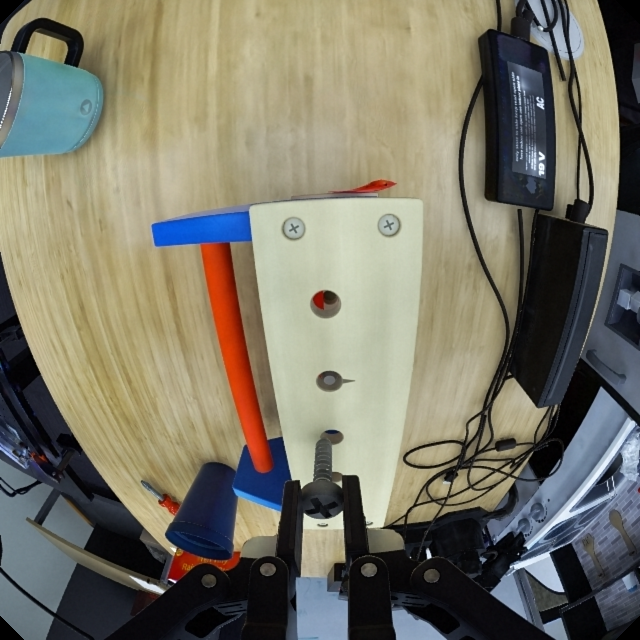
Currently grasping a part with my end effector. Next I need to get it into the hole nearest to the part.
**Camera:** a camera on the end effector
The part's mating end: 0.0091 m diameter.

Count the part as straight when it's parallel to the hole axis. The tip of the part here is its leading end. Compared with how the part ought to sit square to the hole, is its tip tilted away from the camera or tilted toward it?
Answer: Away from the camera

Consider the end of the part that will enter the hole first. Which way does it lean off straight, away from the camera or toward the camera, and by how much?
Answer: Away from the camera, 11°

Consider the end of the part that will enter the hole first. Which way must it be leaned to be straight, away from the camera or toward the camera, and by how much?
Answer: Toward the camera, 11°

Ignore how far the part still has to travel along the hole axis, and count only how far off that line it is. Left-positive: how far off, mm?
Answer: 4.5 mm
